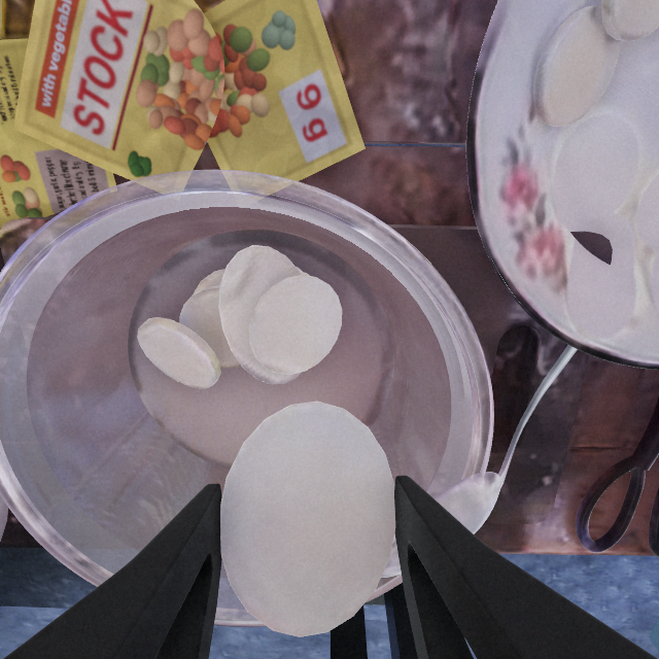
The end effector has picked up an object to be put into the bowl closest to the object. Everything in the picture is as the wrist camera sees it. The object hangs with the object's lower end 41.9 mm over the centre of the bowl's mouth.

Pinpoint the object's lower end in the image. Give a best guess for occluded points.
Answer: [308, 510]
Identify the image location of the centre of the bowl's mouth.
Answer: [234, 445]
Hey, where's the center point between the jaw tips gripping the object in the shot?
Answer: [309, 499]
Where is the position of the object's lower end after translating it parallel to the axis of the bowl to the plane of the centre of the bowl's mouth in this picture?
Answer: [314, 419]
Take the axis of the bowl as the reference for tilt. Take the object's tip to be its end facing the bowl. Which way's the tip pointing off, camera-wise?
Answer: Away from the camera.
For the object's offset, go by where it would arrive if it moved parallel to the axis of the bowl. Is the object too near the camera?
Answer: Yes
